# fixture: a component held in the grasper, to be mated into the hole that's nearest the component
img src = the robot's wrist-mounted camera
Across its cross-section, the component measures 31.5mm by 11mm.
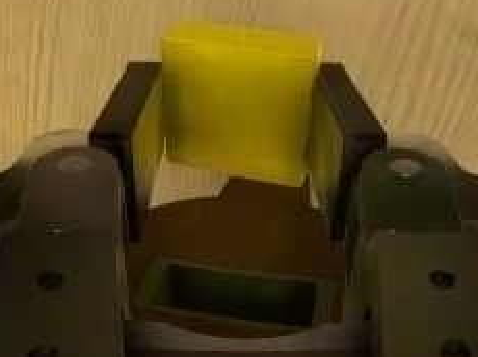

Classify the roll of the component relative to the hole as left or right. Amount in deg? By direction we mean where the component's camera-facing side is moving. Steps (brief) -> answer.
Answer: Across its leading end, its midline runs from [173, 150] to [306, 174]
Matched to the hole, that would run from [172, 153] to [307, 171]
So it's rolled about 4° left
Answer: left, 4°

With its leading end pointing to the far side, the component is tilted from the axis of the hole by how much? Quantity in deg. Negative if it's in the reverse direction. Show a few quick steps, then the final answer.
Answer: If it were straight, the component would be seen about 59° from end-on
It's seen about 52° from end-on
Its rear end leans 59 - 52 = 7° to the near side, so its leading end points to the far side
Answer: 7

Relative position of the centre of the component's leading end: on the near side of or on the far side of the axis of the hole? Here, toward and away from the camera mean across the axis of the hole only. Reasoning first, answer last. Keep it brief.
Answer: Leading end at [238, 163], hole at [235, 295]
Gap along the axis ≈ 23.0 mm
Pushed straight in, it lands at [236, 239]
Its miss has a component of 55.1 px to the far side
Scale that way ≈ 2.77 px/mm
Offset = 55.1 / 2.77 = 19.9 mm
Answer: far side

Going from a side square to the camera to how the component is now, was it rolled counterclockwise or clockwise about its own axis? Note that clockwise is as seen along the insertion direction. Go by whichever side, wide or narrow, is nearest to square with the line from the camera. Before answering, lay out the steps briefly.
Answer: Across its leading end, its midline runs from [173, 150] to [306, 174]
Square to the camera, that would run from [169, 160] to [307, 164]
So it's rolled about 15° clockwise
Answer: clockwise

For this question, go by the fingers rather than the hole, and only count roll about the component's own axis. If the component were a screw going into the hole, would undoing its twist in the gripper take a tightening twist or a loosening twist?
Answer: It would take a loosening twist of 16 degrees.

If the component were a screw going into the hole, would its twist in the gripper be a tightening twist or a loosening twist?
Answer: It would be a tightening twist of 16 degrees.
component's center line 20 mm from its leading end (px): [240, 88]
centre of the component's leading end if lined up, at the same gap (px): [237, 214]
